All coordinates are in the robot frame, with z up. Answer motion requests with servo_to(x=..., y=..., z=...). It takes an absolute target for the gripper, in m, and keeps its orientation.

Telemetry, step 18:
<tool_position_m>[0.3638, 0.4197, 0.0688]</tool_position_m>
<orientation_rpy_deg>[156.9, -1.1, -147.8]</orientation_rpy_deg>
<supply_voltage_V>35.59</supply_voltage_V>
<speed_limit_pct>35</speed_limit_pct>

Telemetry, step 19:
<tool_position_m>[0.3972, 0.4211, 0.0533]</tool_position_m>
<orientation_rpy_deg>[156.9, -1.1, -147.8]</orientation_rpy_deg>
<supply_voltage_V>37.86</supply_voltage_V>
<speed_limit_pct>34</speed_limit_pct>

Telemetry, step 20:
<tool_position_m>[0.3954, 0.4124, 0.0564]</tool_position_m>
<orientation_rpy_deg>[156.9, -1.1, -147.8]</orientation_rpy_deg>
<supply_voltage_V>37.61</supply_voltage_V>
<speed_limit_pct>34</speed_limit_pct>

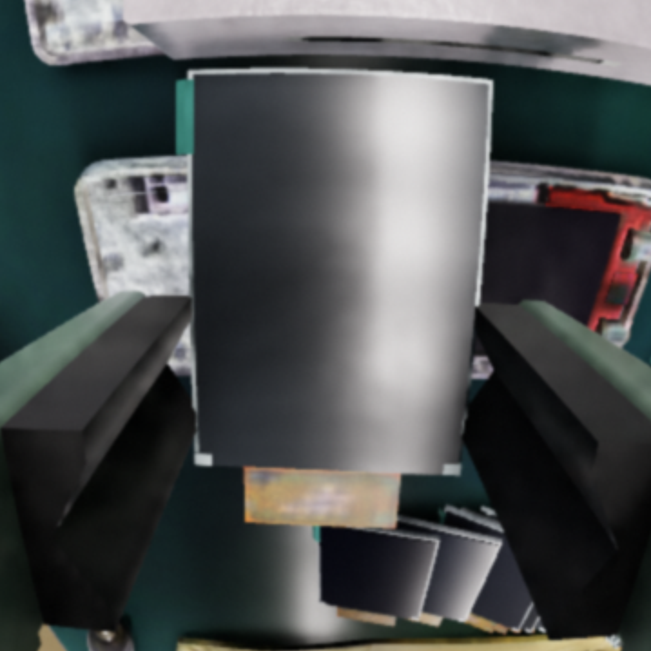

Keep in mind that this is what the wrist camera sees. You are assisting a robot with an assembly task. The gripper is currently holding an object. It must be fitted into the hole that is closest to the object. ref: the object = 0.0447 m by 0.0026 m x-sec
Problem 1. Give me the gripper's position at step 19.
[0.3972, 0.4211, 0.0533]
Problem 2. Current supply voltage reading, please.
37.61 V
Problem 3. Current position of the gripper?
[0.3954, 0.4124, 0.0564]
